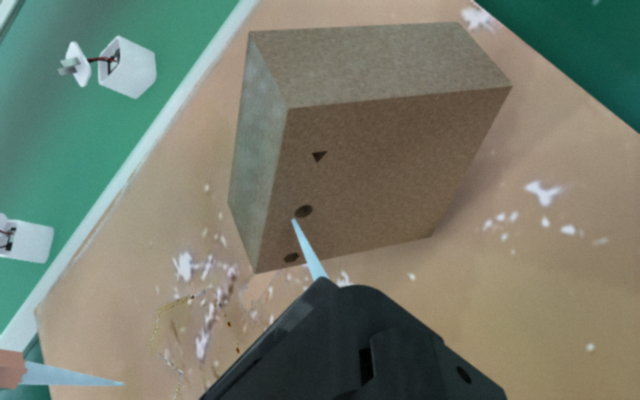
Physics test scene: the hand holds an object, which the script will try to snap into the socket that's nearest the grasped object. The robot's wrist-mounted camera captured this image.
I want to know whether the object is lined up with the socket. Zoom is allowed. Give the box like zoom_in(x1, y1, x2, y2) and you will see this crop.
zoom_in(230, 190, 360, 320)
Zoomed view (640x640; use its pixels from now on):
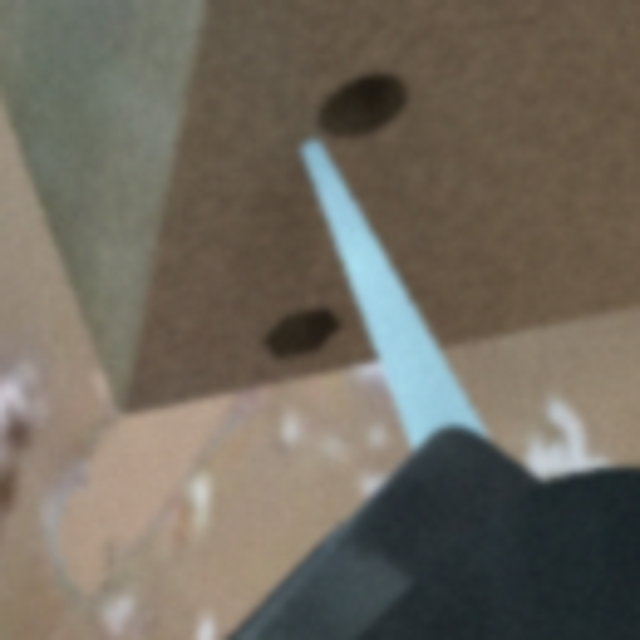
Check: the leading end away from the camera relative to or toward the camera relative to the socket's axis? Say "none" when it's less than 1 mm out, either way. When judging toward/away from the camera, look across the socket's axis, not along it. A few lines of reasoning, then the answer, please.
Leading end at [311, 147], socket at [363, 106]
Gap along the axis ≈ 1.1 mm
Pushed straight in, it lands at [306, 135]
Its miss has a component of 2.8 px away from the camera
Scale that way ≈ 8.11 px/mm
Offset = 2.8 / 8.11 = 0.3 mm
Answer: none
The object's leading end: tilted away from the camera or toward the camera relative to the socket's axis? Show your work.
If it were straight, the object would be seen about 56° from end-on
It's seen about 49° from end-on
Its back end leans 56 - 49 = 7° toward the camera, so its leading end points away from the camera
Answer: away
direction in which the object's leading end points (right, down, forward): [-0.35, -0.66, 0.67]
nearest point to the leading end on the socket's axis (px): [368, 118]
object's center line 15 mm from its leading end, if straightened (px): [388, 317]
